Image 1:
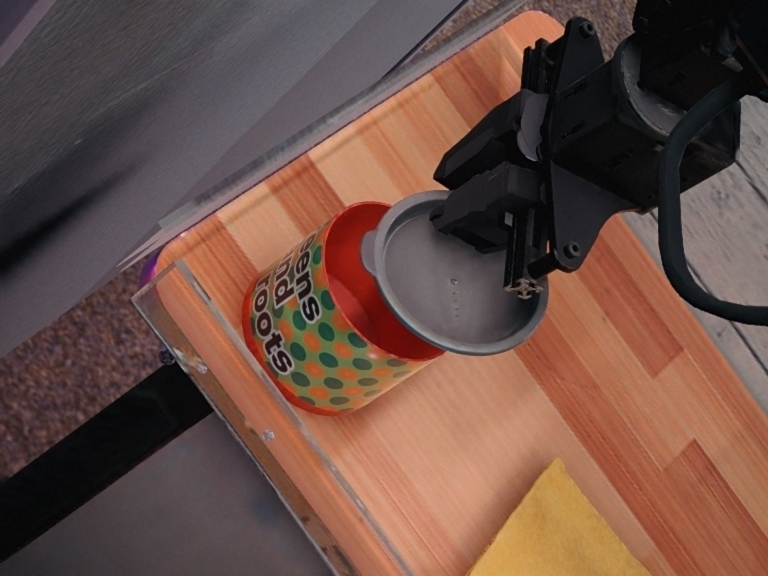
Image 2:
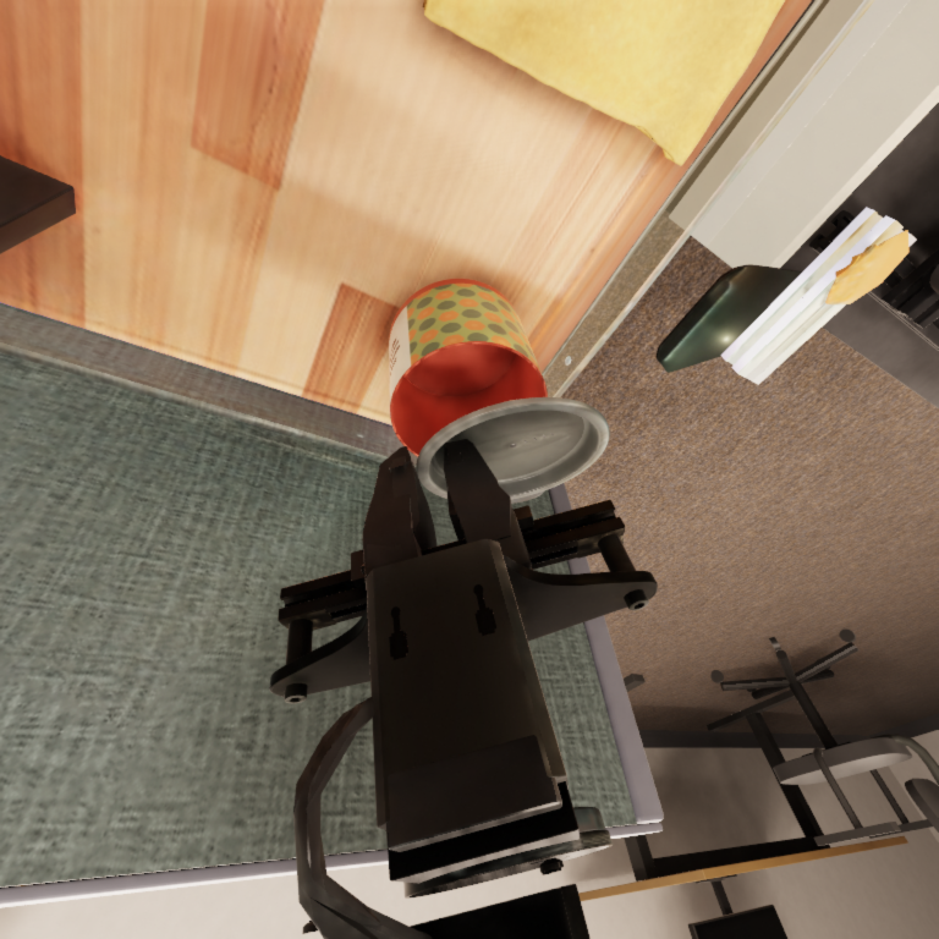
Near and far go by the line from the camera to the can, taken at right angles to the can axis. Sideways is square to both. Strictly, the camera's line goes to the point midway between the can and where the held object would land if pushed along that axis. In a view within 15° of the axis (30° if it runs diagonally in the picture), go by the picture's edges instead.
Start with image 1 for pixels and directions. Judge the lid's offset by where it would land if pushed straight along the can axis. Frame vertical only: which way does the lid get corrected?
Toward the top

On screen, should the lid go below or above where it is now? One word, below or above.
above

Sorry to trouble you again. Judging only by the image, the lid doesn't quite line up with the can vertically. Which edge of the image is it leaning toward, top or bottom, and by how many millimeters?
Bottom, 11.8 mm

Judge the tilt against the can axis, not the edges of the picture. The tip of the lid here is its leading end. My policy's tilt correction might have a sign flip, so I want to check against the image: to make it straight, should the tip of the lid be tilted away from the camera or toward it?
The tip should be tilted toward the camera.

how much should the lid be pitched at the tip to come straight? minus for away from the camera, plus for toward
+11°

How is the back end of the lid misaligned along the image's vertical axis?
Tilted up

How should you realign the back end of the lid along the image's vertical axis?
Tilt it down
